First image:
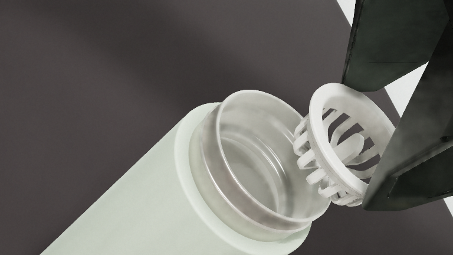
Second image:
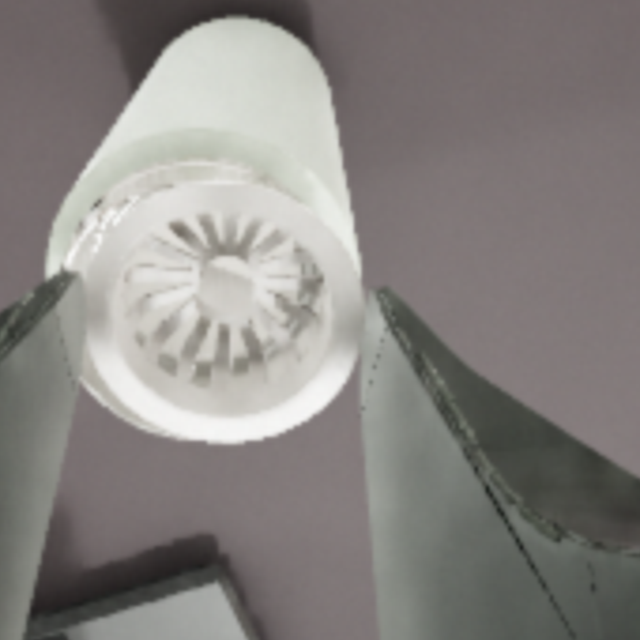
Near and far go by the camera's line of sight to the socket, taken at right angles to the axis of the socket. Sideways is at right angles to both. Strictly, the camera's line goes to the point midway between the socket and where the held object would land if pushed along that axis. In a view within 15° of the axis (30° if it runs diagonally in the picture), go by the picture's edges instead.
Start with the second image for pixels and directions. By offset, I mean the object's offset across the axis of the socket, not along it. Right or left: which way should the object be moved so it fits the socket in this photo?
left
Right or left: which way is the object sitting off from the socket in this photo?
right
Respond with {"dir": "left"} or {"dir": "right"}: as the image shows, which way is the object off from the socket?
{"dir": "right"}
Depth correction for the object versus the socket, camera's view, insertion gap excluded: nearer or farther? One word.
farther
